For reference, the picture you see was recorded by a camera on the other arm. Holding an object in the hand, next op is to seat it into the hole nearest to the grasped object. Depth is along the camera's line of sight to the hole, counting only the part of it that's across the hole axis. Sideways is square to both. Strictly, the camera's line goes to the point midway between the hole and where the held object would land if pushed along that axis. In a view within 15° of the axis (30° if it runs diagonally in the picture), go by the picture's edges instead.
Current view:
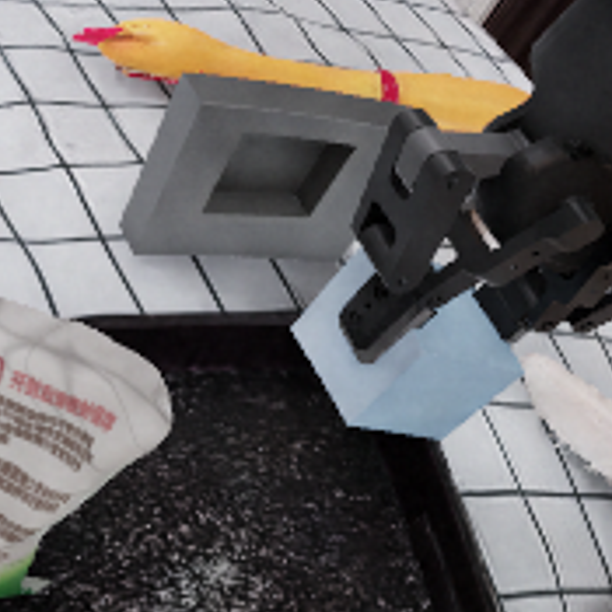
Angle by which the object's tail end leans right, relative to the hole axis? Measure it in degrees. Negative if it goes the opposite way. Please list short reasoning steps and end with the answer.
Leading end at (377, 297)
30 mm back along its center line: (413, 360)
If it were straight, that would be at (410, 363)
The difference has a component of 4.4 px right
At about 2.62 px/mm, that's 4.4 / 2.62 = 1.7 mm
Its tail end leans asin(1.7 / 30) = 3° that way, so its leading end points left
Answer: +3

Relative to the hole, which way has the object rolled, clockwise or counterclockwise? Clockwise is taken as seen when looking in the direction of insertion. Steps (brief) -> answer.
Across its leading end, its midline runs from (341, 335) to (415, 257)
Matched to the hole, that would run from (348, 336) to (407, 255)
So it's rolled about 8° clockwise
Answer: clockwise

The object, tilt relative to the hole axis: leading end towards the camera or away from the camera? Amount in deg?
2° away

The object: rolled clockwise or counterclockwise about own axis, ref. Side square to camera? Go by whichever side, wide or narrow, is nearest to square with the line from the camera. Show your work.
Across its leading end, its midline runs from (341, 335) to (415, 257)
Square to the camera, that would run from (318, 324) to (436, 272)
So it's rolled about 36° counterclockwise
Answer: counterclockwise

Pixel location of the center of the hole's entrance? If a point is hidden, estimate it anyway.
(277, 179)

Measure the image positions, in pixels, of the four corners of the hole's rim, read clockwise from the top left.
(243, 131), (357, 146), (306, 221), (200, 214)

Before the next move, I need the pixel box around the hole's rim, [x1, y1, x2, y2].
[200, 131, 357, 221]

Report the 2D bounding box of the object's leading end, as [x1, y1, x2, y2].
[290, 243, 463, 343]

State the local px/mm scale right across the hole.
2.3

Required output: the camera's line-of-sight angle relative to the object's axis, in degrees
59

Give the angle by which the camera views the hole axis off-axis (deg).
53

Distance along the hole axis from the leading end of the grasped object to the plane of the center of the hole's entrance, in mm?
74.3 mm

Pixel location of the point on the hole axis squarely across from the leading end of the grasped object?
(355, 317)

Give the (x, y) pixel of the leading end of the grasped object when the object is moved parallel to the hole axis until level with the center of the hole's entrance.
(295, 157)
